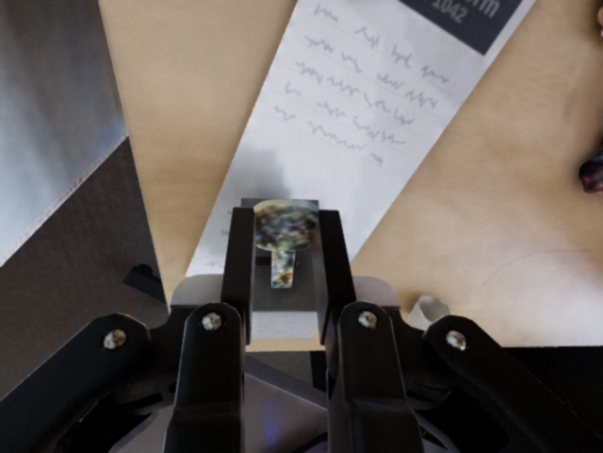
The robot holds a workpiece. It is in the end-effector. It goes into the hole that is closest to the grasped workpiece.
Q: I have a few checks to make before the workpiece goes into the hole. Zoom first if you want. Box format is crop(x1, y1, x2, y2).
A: crop(190, 200, 360, 370)
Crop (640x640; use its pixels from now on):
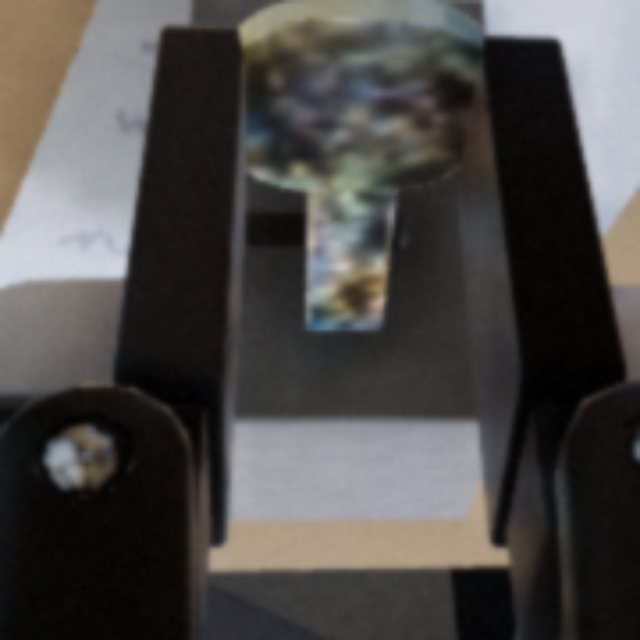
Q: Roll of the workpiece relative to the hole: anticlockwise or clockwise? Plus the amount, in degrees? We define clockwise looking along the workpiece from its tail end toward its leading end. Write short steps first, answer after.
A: Across its leading end, its midline runs from x=305, y=318 to x=380, y=317
Matched to the hole, that would run from x=305, y=317 to x=381, y=318
So it's rolled about 2° anticlockwise
=> 2° anticlockwise
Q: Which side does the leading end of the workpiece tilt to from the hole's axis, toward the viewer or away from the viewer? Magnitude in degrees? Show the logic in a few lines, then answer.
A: Leading end at x=343, y=318
50 mm back along its center line: x=364, y=37
If it were straight, that would be at x=363, y=96
The difference has a component of 60.9 px away from the viewer
At about 10.34 px/mm, that's 60.9 / 10.34 = 5.9 mm
Its tail end leans asin(5.9 / 50) = 7° that way, so its leading end points toward the viewer
=> 7° toward
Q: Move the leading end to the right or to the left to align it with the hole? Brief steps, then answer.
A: Leading end at x=343, y=318, hole at x=316, y=229
Gap along the axis ≈ 1.2 mm
Pushed straight in, it lands at x=343, y=321
Its miss has a component of 32.6 px to the right
Scale that way ≈ 8.64 px/mm
Offset = 32.6 / 8.64 = 3.8 mm
=> Left
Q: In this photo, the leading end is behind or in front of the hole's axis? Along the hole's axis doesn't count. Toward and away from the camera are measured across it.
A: In front
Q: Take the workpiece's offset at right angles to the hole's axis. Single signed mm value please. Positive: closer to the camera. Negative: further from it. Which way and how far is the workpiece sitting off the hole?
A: 11.3
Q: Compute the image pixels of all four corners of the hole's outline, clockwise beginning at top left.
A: x=225, y=211, x=406, y=214, x=407, y=247, x=223, y=245
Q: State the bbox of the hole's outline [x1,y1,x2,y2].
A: [223, 211, 407, 247]
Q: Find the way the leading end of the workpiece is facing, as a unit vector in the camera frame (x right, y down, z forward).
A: [-0.08, 0.60, 0.80]
